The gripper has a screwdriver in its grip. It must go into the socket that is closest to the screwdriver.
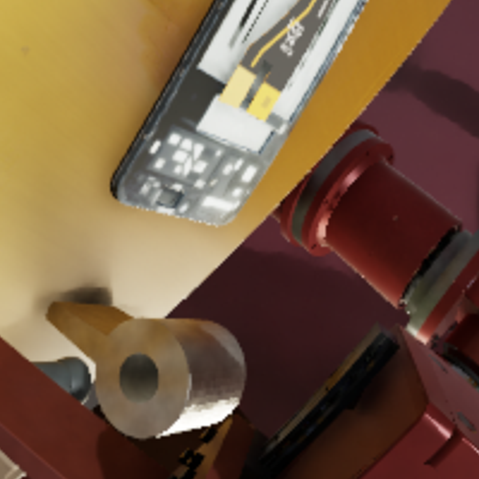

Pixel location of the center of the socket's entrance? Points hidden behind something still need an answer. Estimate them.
(138, 378)

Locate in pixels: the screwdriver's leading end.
(78, 382)

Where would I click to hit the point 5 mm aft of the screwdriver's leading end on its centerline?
(65, 382)

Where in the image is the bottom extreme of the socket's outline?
(139, 403)

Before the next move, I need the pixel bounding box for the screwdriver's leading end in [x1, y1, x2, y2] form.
[62, 358, 95, 405]

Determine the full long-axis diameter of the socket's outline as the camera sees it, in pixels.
51

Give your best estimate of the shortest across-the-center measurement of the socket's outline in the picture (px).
40

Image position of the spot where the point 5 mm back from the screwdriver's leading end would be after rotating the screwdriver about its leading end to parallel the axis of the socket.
(65, 382)

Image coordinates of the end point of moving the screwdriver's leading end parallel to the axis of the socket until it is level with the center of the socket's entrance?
(137, 378)

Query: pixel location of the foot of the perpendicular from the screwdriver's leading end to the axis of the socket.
(79, 382)

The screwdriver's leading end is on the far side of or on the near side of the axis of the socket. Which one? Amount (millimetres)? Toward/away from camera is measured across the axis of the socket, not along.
0.2 mm to the far side

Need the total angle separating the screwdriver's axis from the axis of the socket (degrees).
3.1

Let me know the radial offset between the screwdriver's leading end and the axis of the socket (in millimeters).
0.2
